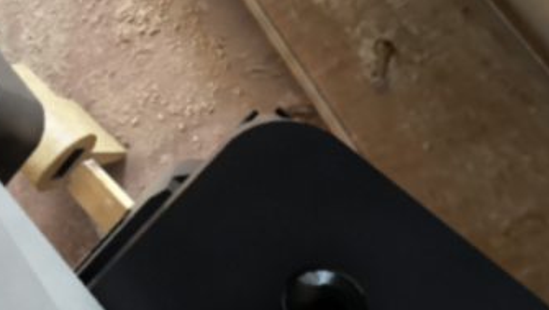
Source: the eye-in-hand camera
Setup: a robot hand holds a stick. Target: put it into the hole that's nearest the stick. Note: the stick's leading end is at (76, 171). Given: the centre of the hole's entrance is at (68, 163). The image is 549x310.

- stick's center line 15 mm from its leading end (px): (106, 202)
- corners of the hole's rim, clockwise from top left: (75, 148), (86, 148), (61, 177), (49, 179)
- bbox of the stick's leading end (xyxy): [61, 157, 91, 185]
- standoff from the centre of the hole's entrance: 0.46 cm
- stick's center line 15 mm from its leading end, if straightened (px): (106, 202)
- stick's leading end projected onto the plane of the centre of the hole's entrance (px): (67, 162)
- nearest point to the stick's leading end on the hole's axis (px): (76, 172)
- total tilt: 0 deg
